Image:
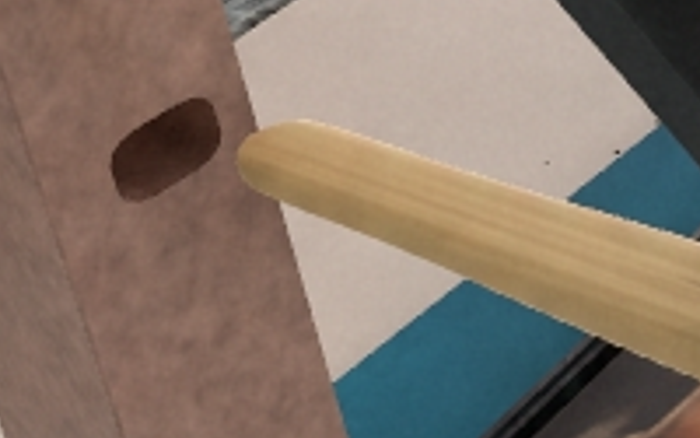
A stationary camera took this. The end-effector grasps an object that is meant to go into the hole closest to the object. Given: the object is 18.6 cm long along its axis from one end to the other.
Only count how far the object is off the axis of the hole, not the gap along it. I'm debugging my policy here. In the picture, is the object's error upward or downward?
Upward
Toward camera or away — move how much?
4.9 mm toward the camera.
